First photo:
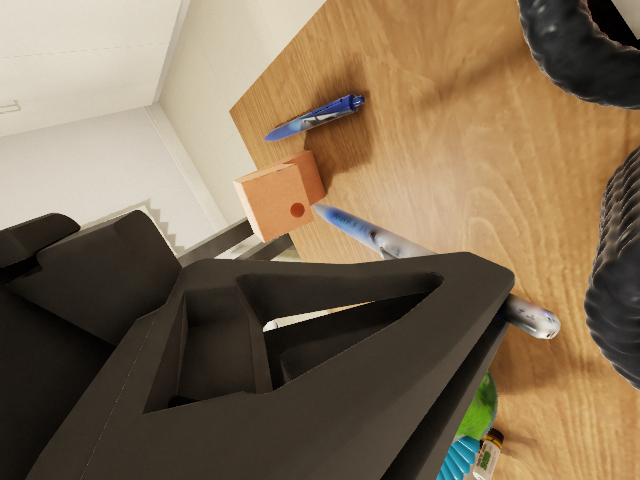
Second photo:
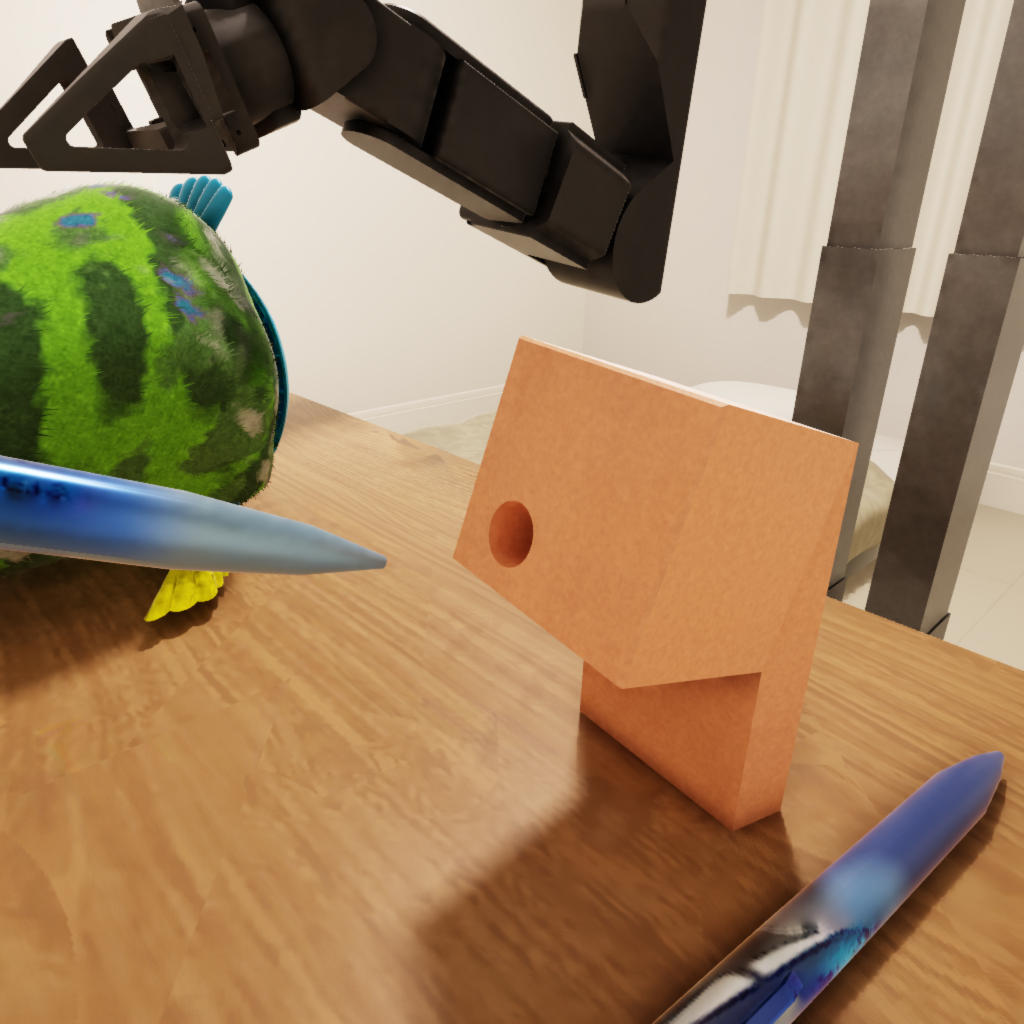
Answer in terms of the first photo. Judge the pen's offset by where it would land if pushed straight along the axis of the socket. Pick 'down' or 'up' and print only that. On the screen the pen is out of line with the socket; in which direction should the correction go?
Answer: down

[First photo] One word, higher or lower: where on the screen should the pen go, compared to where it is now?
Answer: lower

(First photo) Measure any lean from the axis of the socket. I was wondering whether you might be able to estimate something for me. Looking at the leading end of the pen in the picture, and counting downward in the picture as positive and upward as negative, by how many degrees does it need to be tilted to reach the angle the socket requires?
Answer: +4.3°

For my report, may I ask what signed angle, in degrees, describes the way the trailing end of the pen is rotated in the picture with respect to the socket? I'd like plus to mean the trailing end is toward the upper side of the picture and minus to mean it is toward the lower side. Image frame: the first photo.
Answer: -4.3°

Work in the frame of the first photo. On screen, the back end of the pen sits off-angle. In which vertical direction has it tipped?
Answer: Down

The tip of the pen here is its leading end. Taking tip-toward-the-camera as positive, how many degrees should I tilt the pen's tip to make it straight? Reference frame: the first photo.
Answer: 4.3 degrees

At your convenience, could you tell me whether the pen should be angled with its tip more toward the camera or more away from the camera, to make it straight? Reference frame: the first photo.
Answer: Toward

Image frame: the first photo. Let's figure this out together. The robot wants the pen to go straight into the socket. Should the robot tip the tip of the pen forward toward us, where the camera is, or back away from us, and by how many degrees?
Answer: Forward toward us, 4.3 degrees.
